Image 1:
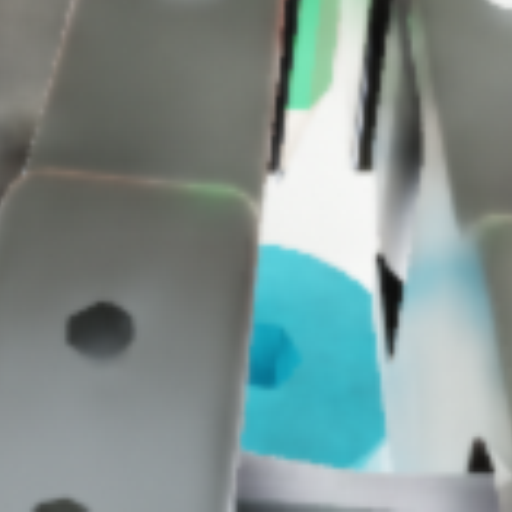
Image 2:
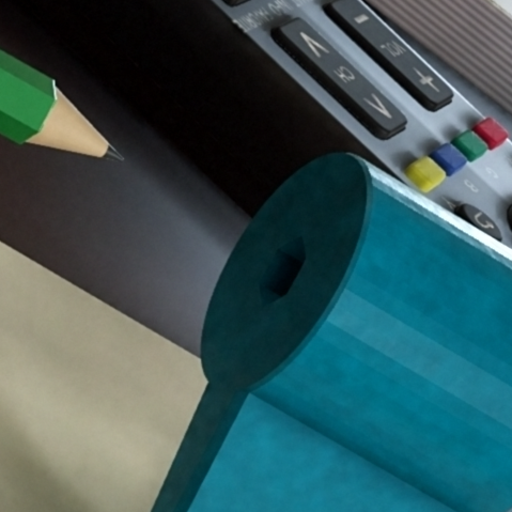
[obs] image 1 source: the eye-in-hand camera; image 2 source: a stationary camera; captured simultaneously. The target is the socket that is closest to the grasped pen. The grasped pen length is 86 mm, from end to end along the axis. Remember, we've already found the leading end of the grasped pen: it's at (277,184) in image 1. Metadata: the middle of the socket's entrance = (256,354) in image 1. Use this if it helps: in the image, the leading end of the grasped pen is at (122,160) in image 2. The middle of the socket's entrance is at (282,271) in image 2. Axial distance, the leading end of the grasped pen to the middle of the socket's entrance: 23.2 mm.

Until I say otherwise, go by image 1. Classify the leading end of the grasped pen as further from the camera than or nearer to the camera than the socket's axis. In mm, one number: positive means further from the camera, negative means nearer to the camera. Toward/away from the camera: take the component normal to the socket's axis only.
-1.7
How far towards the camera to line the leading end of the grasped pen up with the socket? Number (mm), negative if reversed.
-1.7
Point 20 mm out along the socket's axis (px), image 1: (274,197)
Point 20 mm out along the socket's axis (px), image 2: (137,185)
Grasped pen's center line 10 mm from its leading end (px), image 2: (46,117)
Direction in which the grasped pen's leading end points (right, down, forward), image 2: [0.80, 0.45, 0.39]
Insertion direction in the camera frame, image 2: [0.79, 0.46, 0.39]
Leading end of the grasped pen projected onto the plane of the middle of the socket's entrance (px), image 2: (291,260)
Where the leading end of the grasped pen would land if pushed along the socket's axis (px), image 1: (256,368)
